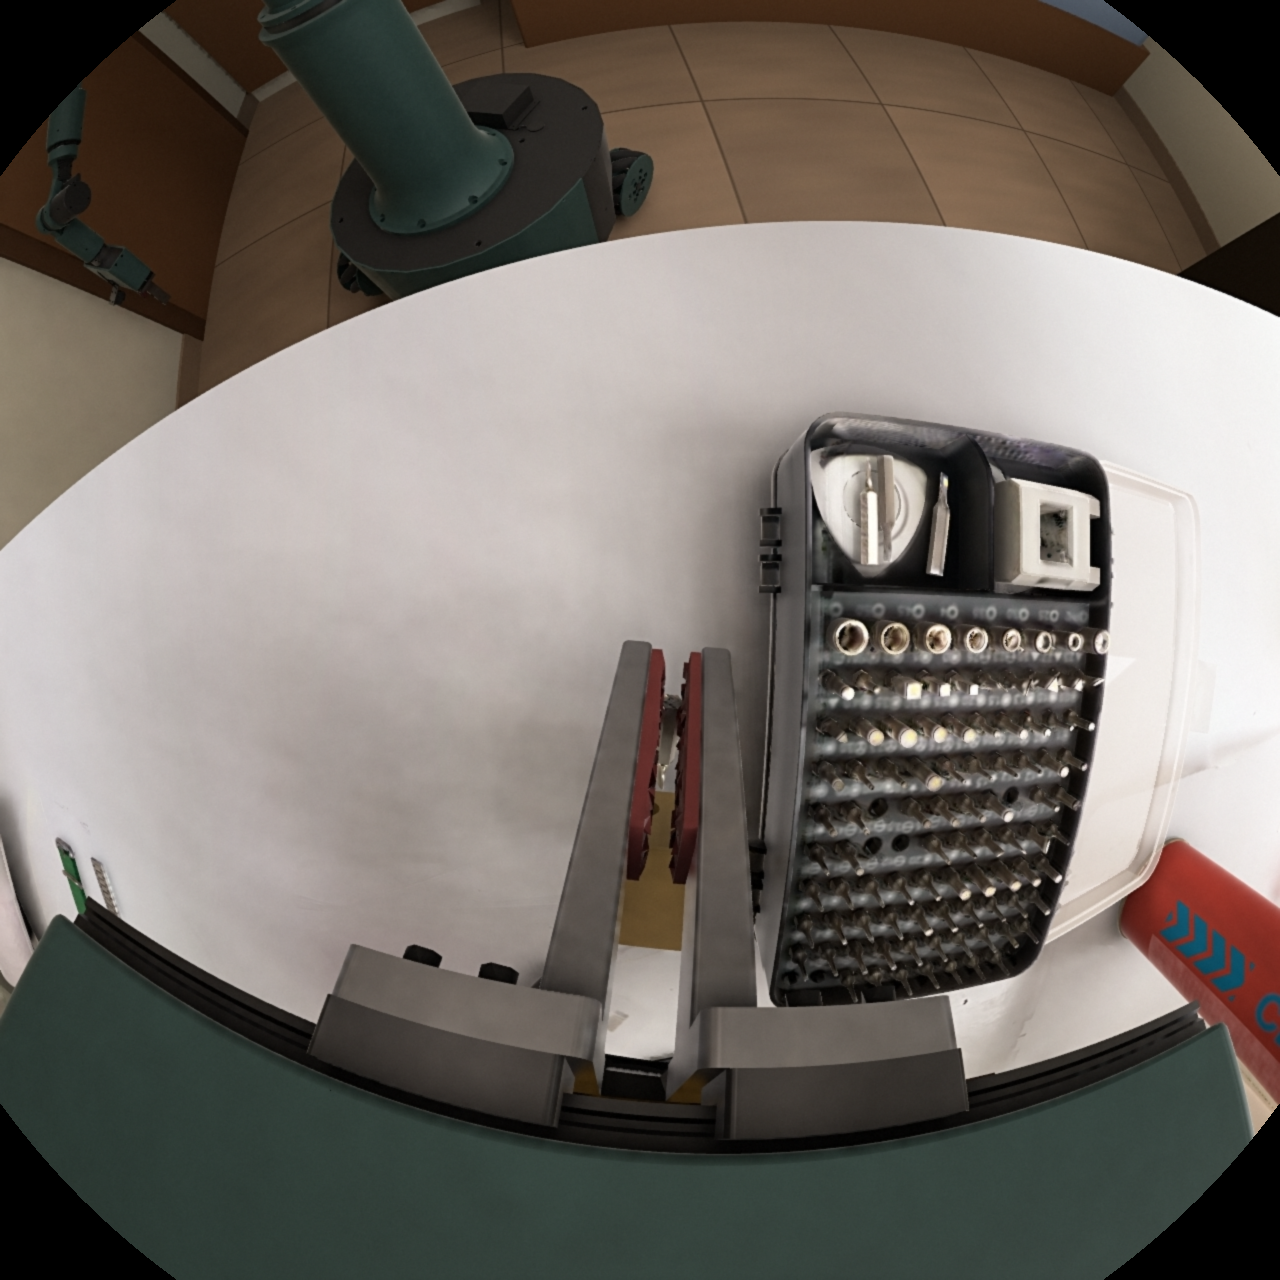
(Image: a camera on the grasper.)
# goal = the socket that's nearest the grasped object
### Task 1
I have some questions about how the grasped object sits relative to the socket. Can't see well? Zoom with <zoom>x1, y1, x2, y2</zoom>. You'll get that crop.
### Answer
<zoom>540, 650, 750, 860</zoom>
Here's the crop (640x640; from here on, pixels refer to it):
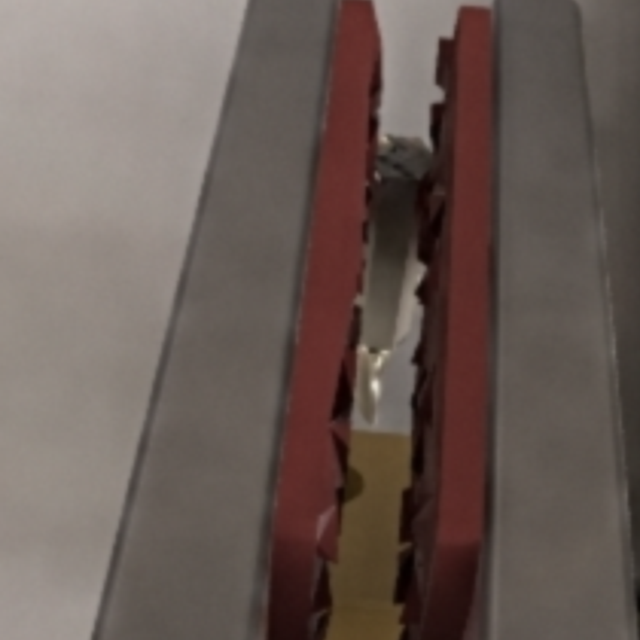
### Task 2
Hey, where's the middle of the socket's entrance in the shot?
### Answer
(329, 483)
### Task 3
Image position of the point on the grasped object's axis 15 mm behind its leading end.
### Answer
(385, 272)
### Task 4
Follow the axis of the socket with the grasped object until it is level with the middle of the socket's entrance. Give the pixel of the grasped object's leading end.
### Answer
(361, 467)
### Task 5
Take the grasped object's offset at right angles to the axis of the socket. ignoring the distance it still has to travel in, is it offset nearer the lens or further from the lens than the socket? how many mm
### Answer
further from the lens, 2.1 mm
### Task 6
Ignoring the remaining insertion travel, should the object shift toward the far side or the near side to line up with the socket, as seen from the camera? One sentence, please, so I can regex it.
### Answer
It should shift toward the near side.
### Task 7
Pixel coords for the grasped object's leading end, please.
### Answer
(364, 411)
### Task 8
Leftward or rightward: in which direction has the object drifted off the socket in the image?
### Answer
Rightward
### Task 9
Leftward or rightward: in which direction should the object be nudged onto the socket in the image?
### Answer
Leftward
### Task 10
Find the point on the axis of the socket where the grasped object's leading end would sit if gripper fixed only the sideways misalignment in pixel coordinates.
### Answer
(331, 427)
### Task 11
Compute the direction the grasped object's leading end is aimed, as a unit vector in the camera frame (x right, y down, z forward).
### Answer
[-0.07, 0.81, 0.58]
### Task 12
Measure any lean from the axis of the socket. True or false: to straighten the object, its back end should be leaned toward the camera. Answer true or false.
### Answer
false
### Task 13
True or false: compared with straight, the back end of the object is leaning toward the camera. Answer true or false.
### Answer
true
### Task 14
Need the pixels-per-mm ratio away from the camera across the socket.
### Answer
8.2
